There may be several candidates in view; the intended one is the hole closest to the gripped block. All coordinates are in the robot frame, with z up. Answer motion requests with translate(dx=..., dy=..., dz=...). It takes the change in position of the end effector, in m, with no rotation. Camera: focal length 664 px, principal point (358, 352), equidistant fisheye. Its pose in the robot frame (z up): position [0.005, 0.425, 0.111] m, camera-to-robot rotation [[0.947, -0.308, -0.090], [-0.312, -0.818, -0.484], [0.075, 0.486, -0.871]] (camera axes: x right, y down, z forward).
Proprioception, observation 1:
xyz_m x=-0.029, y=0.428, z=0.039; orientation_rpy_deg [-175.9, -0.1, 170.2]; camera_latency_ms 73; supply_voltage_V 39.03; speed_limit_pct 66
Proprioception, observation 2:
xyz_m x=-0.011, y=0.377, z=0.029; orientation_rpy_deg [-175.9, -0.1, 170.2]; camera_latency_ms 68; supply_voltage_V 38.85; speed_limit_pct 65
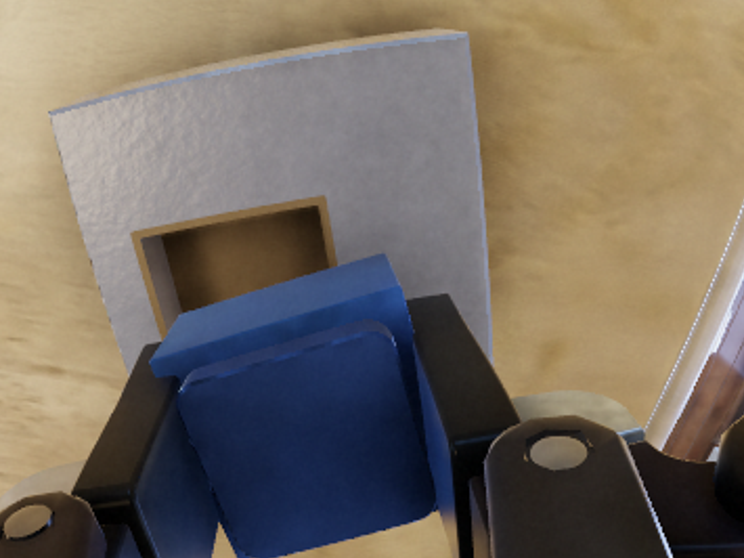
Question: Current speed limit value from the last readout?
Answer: 65%

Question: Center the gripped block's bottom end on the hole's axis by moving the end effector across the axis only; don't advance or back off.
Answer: translate(dx=-0.011, dy=0.004, dz=0.000)

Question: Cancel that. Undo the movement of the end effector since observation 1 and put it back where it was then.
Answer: translate(dx=-0.018, dy=0.051, dz=0.010)
